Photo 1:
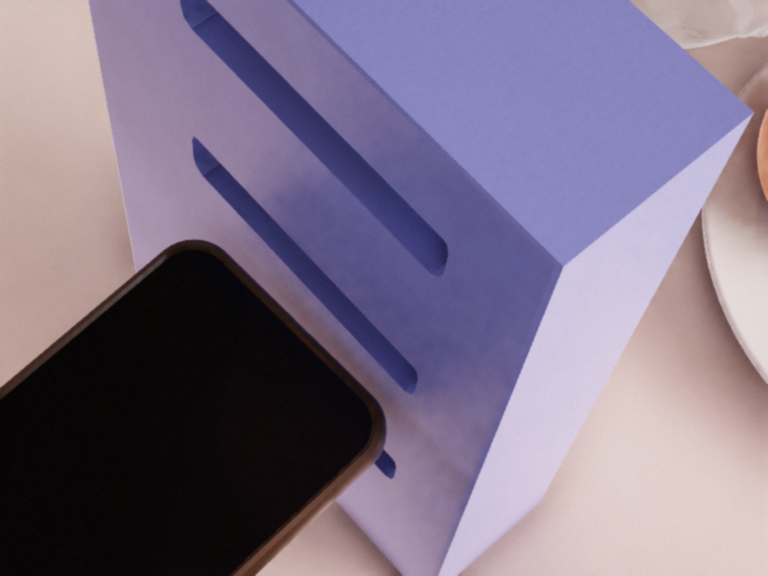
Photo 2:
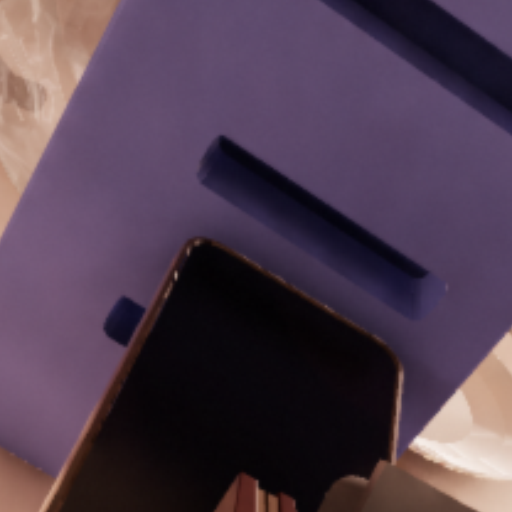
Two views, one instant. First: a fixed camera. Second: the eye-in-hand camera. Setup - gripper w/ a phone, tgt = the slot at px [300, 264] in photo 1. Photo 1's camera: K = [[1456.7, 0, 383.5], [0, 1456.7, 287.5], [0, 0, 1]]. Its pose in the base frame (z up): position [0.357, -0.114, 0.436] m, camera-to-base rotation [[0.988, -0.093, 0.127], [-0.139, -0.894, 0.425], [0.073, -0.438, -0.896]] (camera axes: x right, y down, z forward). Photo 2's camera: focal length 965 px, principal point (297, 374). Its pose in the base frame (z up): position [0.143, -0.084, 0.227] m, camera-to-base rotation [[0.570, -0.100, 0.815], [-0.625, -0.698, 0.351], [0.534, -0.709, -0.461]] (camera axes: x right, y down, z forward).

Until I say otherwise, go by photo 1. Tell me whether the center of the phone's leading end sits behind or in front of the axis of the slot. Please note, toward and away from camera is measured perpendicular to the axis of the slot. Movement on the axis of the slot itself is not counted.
Behind

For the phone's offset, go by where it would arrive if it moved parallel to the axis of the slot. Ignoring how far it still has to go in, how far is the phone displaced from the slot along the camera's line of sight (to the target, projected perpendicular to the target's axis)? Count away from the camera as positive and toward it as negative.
+18.6 mm

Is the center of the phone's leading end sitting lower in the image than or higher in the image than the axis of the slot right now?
Lower

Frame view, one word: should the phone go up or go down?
up

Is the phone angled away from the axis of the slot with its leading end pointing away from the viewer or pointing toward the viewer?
Toward

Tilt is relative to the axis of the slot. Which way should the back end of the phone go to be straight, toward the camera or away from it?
Toward the camera, by 4°.
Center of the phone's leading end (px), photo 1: (298, 325)
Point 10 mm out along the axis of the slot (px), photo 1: (267, 289)
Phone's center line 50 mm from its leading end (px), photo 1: (144, 463)
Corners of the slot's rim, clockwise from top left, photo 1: (191, 132), (419, 373), (412, 399), (194, 167)
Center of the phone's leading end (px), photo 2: (294, 300)
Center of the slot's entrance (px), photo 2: (322, 232)
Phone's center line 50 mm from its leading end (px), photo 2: (267, 397)
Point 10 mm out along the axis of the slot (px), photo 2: (318, 244)
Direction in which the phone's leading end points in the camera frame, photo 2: [0.14, -0.56, 0.82]
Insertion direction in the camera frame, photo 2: [0.13, -0.47, 0.87]
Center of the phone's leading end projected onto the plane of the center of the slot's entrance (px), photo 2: (296, 295)
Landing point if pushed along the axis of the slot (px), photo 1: (310, 316)
